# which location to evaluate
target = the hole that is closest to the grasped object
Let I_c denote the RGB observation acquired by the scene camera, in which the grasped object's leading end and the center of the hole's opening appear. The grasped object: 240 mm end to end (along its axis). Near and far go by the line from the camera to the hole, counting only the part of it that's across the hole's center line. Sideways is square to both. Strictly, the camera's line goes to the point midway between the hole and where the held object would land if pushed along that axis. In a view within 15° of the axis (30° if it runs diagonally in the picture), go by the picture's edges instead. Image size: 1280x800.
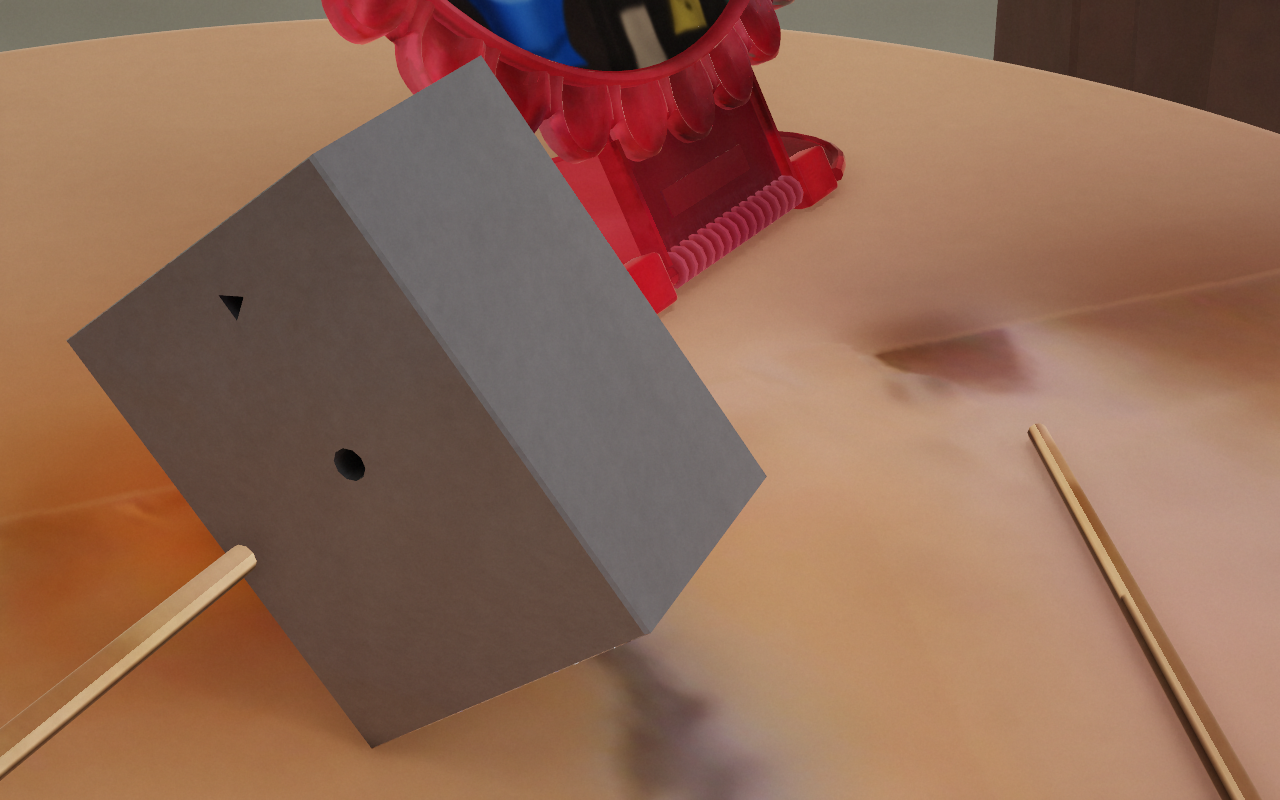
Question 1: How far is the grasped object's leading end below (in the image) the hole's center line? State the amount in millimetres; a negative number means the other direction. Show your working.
Leading end at [243, 558], hole at [349, 464]
Gap along the axis ≈ 25.0 mm
Pushed straight in, it lands at [349, 466]
Its miss has a component of 1.3 px down in the image
Scale that way ≈ 7.13 px/mm
Offset = 1.3 / 7.13 = 0.2 mm
=> 0.2
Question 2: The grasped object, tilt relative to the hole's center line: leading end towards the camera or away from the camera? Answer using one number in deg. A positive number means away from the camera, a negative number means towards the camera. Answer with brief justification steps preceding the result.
If it were straight, the grasped object would be seen about 50° from end-on
It's seen about 47° from end-on
Its rear end leans 50 - 47 = 3° towards the camera, so its leading end points away from the camera
=> 3
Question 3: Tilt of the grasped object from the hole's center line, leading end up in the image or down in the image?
down
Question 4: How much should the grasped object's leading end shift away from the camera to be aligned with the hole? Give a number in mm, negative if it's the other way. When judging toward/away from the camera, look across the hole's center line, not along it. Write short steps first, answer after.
Leading end at [243, 558], hole at [349, 464]
Gap along the axis ≈ 25.0 mm
Pushed straight in, it lands at [349, 466]
Its miss has a component of 1.6 px away from the camera
Scale that way ≈ 5.04 px/mm
Offset = 1.6 / 5.04 = 0.3 mm
=> -0.3
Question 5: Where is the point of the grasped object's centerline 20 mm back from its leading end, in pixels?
[145, 637]
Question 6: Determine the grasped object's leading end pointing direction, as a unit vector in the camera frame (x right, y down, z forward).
[0.40, -0.40, 0.83]
